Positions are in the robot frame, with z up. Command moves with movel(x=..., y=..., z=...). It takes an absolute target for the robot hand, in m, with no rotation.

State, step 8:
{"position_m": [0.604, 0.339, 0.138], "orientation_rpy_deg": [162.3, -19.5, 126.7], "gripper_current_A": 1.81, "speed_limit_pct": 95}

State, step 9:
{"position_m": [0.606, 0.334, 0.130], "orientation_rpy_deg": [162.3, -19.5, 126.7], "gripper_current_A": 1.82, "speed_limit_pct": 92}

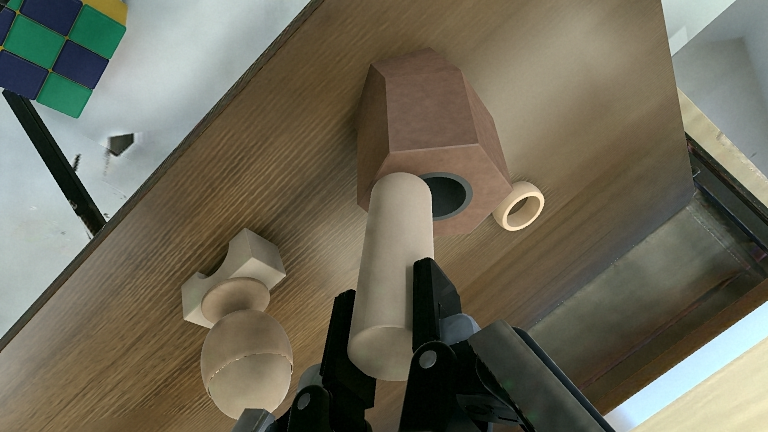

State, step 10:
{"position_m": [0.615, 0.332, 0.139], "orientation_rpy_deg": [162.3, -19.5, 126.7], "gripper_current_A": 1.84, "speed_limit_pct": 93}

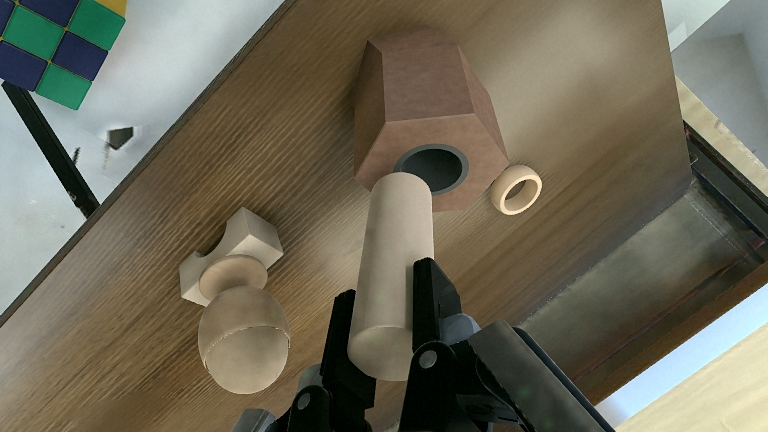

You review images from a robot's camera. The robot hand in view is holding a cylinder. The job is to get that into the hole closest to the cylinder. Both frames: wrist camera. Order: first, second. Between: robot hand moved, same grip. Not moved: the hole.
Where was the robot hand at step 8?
[0.604, 0.339, 0.138]
